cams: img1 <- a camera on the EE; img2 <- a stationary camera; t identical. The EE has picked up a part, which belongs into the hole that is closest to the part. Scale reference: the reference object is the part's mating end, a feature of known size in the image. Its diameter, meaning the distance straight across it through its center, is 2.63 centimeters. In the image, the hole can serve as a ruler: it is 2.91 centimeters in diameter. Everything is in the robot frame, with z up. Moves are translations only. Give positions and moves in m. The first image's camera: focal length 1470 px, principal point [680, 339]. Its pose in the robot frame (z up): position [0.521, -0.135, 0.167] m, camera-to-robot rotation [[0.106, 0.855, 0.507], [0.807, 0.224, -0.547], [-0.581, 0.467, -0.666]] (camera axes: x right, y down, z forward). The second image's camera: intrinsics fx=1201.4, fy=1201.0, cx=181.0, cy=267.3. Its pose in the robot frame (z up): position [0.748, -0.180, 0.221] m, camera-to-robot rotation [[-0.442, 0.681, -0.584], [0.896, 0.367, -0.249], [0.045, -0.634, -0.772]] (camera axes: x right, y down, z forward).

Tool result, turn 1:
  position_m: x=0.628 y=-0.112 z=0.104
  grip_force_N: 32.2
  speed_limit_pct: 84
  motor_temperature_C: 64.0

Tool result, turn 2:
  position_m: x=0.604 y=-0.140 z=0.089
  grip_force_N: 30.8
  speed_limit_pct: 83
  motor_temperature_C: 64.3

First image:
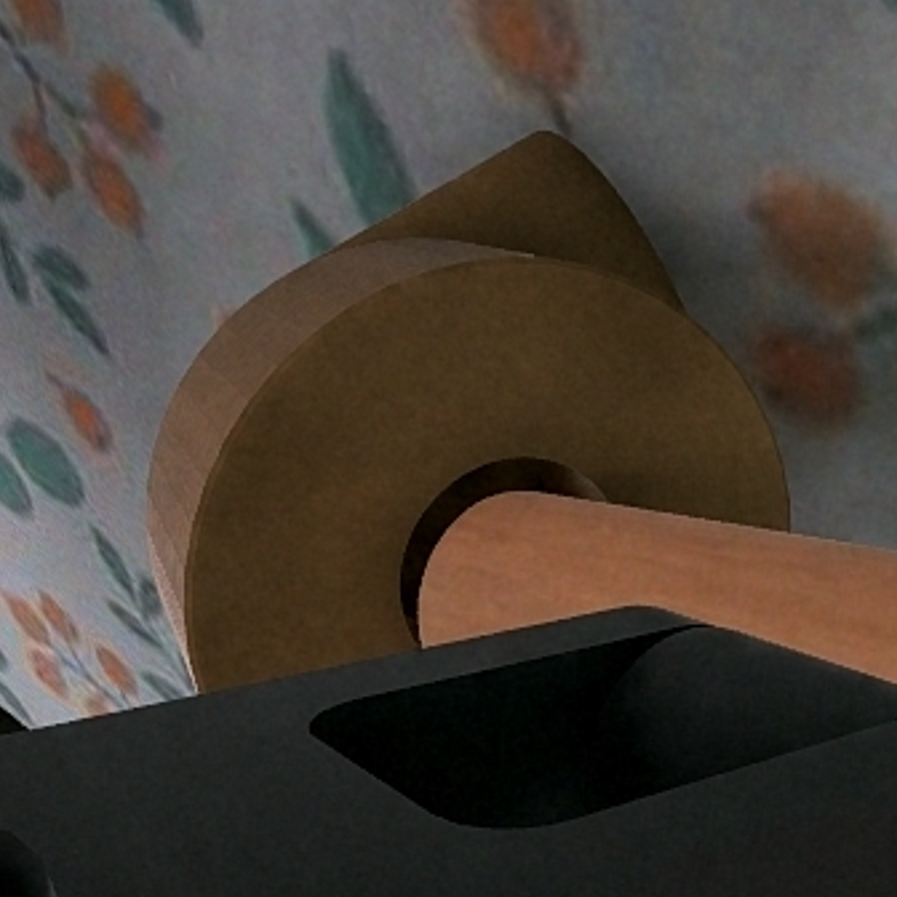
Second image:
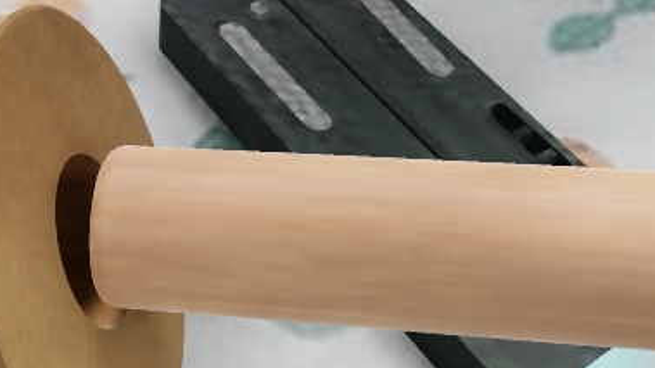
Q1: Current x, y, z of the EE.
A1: x=0.604 y=-0.140 z=0.089

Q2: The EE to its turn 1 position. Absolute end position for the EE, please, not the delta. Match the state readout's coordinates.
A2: x=0.628 y=-0.112 z=0.104

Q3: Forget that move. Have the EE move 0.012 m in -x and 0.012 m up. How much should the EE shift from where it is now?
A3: x=-0.012 y=0.000 z=0.012

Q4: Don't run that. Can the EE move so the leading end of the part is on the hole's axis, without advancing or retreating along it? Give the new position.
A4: x=0.603 y=-0.139 z=0.086
